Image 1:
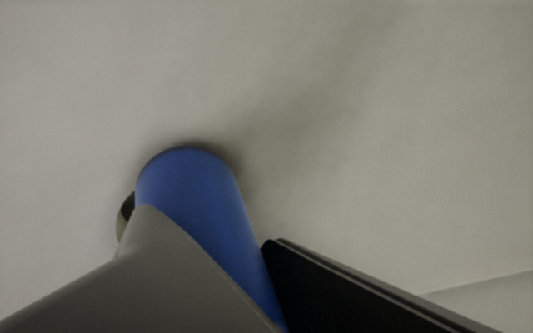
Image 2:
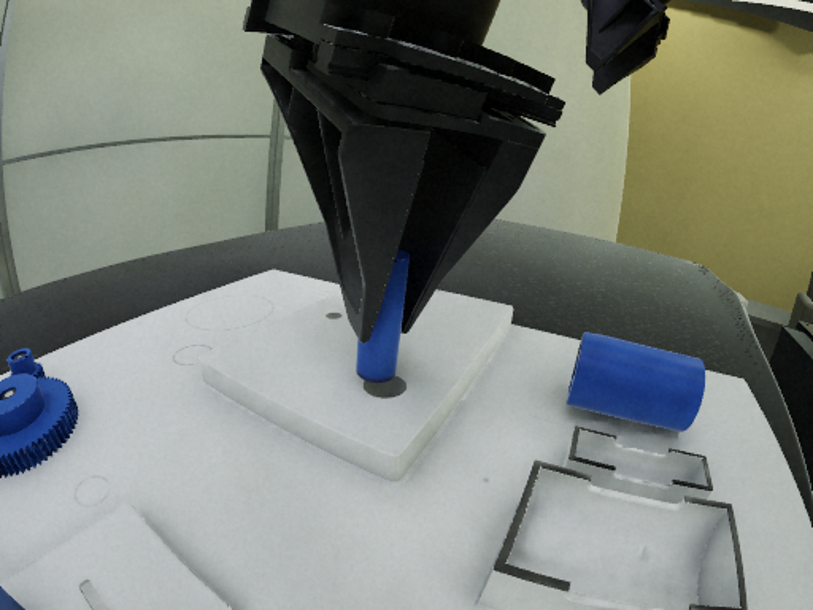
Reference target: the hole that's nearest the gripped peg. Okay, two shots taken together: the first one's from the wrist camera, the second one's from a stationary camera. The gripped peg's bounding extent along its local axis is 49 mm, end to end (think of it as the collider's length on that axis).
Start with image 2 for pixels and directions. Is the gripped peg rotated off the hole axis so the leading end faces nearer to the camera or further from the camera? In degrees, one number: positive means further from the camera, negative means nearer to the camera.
4

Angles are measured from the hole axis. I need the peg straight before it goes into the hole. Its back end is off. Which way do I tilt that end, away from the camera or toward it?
Away from the camera.

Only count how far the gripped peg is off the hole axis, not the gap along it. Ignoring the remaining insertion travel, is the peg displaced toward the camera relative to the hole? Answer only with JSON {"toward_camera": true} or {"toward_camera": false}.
{"toward_camera": false}

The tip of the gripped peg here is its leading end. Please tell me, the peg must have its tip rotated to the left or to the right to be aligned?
To the right.

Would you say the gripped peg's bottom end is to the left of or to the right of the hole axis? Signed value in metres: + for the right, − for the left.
-0.0036

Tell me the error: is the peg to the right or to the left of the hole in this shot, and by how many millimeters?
To the left, 3.6 millimeters
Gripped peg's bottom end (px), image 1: (186, 190)
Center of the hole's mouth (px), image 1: (168, 226)
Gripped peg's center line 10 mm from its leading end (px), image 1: (190, 220)
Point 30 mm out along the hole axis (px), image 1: (182, 327)
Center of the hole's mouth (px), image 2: (384, 385)
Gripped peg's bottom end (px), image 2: (375, 372)
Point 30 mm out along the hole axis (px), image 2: (386, 313)
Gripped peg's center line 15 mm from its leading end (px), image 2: (378, 339)
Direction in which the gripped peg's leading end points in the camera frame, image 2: [-0.10, 0.90, 0.42]
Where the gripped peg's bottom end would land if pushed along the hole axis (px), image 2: (375, 376)
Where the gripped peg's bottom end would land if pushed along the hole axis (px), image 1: (185, 186)

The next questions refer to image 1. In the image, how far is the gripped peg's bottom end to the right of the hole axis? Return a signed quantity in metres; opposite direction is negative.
0.0038

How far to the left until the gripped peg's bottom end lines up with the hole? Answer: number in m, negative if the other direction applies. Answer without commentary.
0.0038

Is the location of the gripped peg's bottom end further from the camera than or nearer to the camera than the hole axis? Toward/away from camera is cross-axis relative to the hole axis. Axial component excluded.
Nearer

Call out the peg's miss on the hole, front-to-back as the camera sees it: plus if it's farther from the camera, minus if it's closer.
-6.4 mm

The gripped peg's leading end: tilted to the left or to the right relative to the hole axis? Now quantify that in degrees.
1 degree right

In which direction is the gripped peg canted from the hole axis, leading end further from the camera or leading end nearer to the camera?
Nearer

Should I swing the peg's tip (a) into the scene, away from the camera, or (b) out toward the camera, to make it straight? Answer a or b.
a
